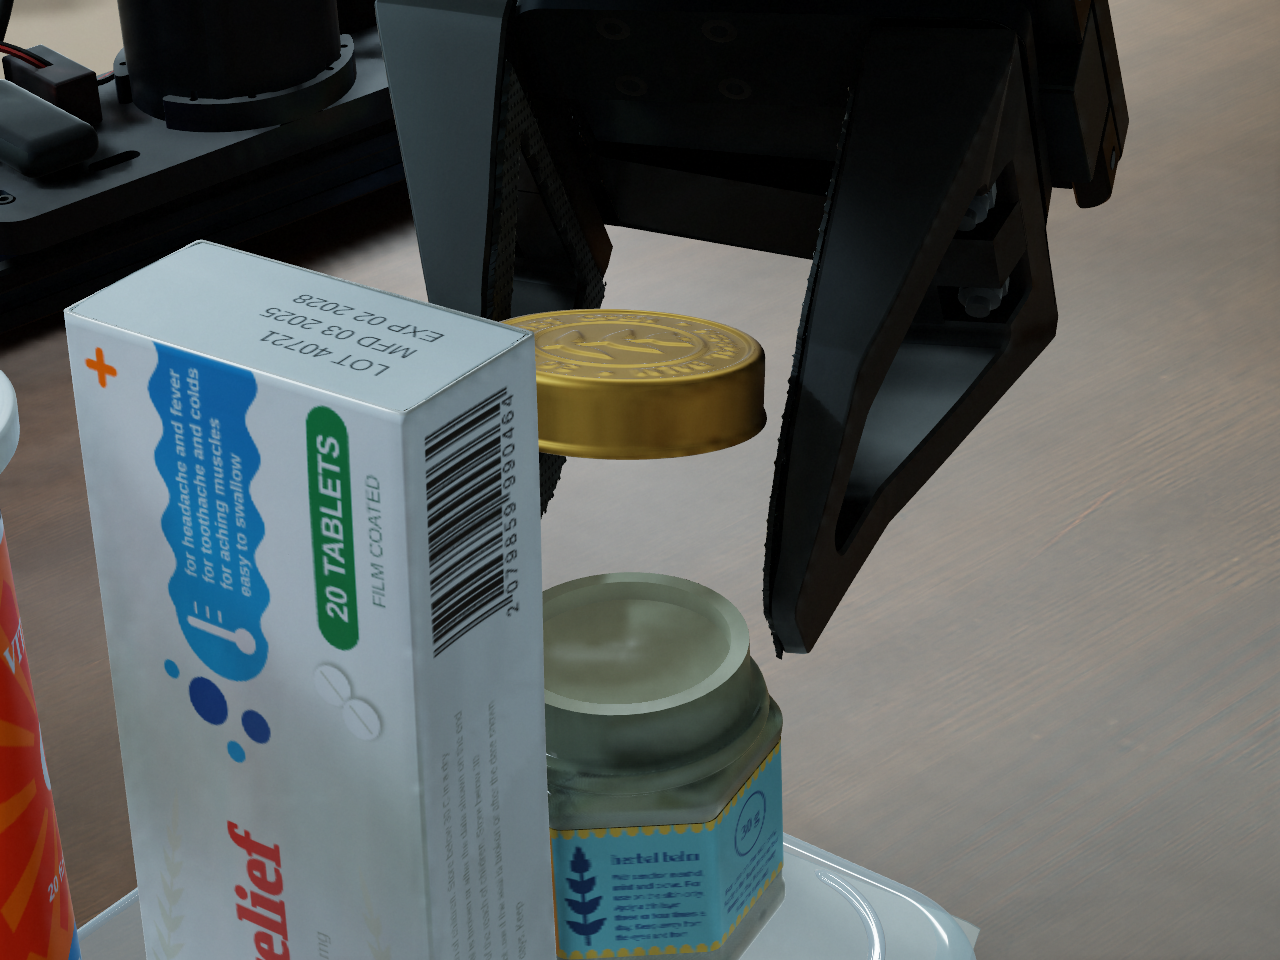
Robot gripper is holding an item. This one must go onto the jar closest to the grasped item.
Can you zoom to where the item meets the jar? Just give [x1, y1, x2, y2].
[270, 170, 940, 840]
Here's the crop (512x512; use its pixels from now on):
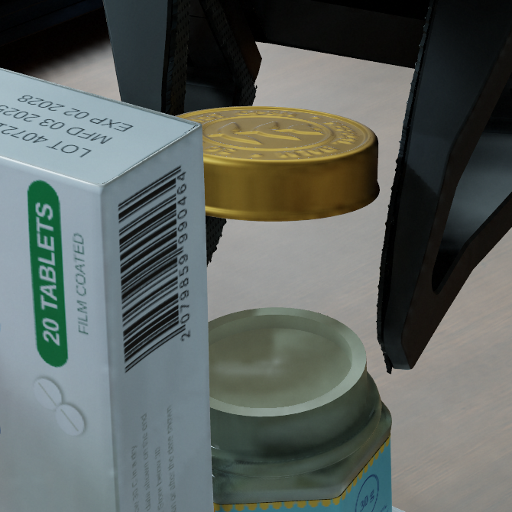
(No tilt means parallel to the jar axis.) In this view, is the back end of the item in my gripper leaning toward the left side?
No
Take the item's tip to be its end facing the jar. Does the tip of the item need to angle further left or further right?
Further right
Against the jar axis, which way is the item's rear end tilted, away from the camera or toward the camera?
away
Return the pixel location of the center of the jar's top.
[269, 359]
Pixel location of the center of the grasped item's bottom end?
[263, 189]
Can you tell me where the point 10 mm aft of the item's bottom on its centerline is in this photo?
[265, 134]
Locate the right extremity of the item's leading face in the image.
[379, 191]
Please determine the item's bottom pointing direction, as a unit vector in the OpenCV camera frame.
[-0.03, 0.95, 0.30]
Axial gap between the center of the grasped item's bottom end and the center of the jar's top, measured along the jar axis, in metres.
0.0356 m
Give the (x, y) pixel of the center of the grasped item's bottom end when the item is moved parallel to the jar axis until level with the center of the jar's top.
[273, 359]
